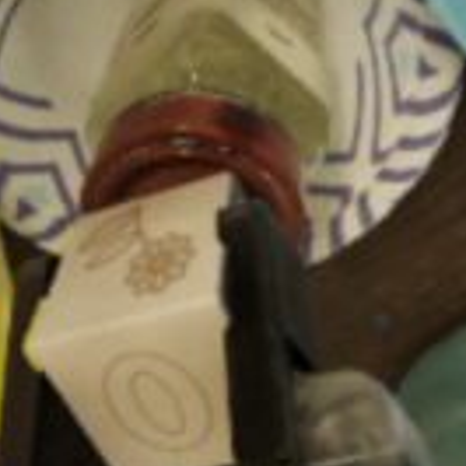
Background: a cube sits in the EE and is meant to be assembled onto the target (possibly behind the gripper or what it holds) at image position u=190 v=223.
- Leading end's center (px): [185, 263]
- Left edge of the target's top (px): [77, 206]
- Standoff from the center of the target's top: 18 mm
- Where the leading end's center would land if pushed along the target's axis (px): [194, 197]
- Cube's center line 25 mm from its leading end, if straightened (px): [168, 383]
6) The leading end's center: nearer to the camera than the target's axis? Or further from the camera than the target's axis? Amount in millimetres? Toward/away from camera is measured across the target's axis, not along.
Nearer, 6 mm
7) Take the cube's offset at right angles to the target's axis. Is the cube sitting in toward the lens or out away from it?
in
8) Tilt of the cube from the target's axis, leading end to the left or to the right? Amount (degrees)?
Right, 1°
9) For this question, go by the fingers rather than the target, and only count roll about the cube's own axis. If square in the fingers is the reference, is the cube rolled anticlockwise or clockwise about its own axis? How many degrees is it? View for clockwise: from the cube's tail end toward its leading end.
0°
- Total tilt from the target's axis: 4°
